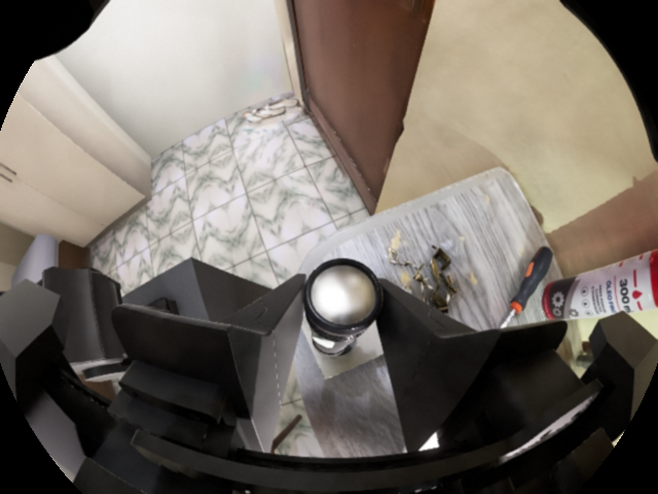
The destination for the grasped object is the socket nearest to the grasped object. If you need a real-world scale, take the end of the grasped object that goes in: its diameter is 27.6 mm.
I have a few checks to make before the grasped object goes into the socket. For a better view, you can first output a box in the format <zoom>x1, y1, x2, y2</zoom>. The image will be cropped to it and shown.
<zoom>250, 300, 390, 440</zoom>
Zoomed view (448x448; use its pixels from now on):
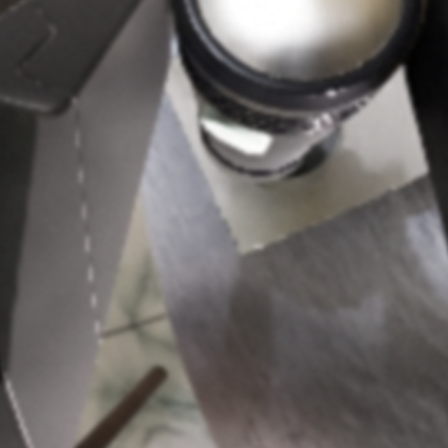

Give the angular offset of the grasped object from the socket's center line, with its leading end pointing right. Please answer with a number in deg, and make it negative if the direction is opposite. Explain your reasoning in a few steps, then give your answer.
Leading end at (256, 127)
50 mm back along its center line: (271, 81)
If it were straight, that would be at (243, 158)
The difference has a component of 26.7 px right
At about 5.55 px/mm, that's 26.7 / 5.55 = 4.8 mm
Its tail end leans asin(4.8 / 50) = 6° that way, so its leading end points left
So: -6

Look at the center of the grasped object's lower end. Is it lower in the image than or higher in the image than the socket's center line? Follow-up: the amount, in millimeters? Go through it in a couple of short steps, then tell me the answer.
Leading end at (256, 127), socket at (283, 134)
Gap along the axis ≈ 4.7 mm
Pushed straight in, it lands at (257, 125)
Its miss has a component of 8.5 px up in the image
Scale that way ≈ 3.87 px/mm
Offset = 8.5 / 3.87 = 2.2 mm
So: higher, 2.2 mm

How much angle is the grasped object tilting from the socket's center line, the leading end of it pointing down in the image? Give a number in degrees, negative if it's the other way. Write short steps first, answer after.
Leading end at (256, 127)
50 mm back along its center line: (271, 81)
If it were straight, that would be at (243, 158)
The difference has a component of 75.6 px up in the image
At about 5.36 px/mm, that's 75.6 / 5.36 = 14.1 mm
Its tail end leans asin(14.1 / 50) = 16° that way, so its leading end points down in the image
So: 16
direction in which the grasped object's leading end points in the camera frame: [-0.05, 0.53, 0.85]
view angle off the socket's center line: 7°
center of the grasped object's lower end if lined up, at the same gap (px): (283, 136)
